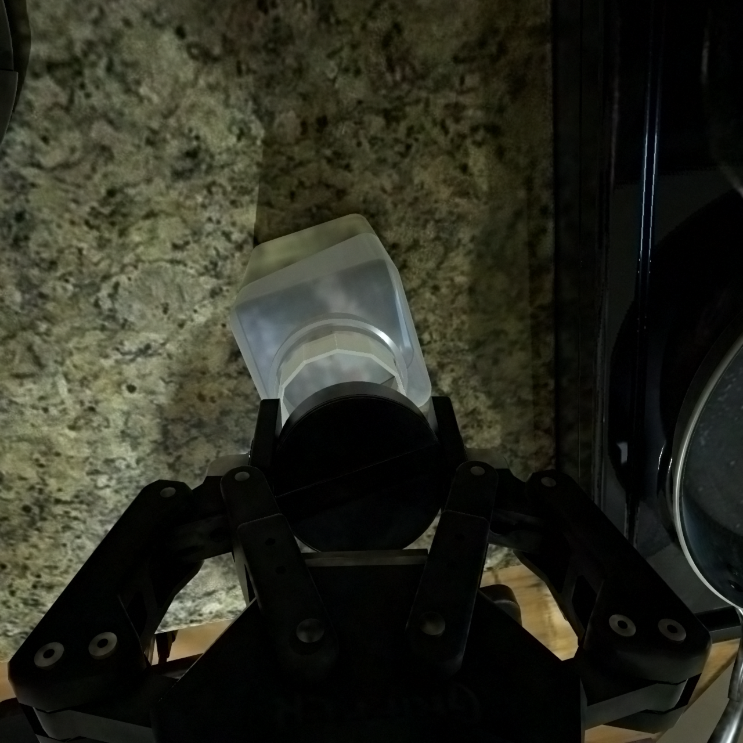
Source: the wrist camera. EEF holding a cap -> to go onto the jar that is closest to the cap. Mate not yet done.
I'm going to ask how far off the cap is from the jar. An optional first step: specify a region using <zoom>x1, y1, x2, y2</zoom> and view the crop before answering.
<zoom>180, 280, 470, 570</zoom>
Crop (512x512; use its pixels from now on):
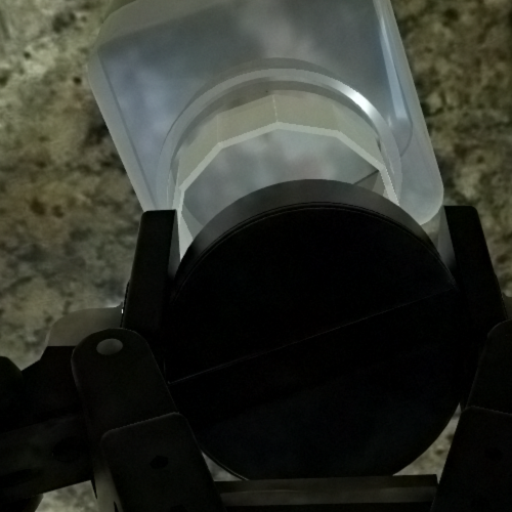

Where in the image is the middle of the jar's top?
(287, 231)

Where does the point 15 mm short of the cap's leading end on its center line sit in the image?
(316, 346)

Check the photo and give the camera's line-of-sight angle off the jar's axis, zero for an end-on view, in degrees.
28

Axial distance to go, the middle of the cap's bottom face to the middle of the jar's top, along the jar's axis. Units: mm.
18.6 mm

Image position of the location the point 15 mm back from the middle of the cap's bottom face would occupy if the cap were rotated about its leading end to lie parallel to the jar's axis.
(318, 359)

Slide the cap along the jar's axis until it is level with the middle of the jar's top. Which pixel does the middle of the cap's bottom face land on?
(303, 266)

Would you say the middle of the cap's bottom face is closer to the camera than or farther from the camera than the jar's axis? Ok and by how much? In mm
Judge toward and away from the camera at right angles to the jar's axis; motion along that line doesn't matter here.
8.4 mm farther

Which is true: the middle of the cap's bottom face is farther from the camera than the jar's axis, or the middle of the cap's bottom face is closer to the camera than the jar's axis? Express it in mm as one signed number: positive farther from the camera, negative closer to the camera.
8.4

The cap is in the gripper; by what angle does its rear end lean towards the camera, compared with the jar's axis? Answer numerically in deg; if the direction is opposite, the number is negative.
10

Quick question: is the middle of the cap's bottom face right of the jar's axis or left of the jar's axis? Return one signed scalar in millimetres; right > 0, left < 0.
2.1

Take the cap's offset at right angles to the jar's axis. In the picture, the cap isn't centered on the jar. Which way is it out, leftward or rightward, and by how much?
Rightward, 2.1 mm
